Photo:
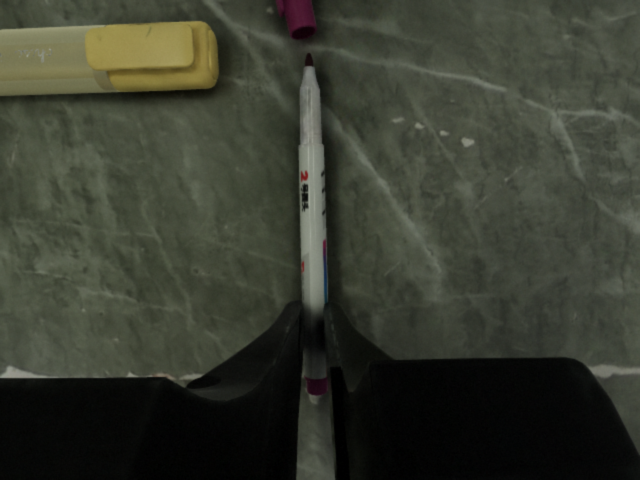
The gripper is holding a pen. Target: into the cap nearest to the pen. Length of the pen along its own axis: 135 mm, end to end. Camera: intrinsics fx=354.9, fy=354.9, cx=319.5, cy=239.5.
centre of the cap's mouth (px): (303, 33)
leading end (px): (308, 53)
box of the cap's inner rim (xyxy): [291, 26, 315, 39]
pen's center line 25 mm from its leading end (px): (310, 119)
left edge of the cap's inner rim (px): (291, 36)
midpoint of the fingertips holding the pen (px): (314, 297)
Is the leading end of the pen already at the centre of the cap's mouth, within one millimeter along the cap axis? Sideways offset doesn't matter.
no
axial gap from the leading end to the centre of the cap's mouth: 0.0084 m
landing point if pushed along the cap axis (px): (303, 30)
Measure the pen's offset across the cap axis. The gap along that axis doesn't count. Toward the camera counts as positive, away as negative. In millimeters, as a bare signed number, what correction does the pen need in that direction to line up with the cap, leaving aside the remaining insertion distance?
-1.9
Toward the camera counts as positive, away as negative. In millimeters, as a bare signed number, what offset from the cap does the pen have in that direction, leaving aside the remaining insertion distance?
1.9
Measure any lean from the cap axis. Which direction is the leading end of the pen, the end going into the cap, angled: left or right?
right
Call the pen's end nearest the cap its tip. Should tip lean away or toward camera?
toward
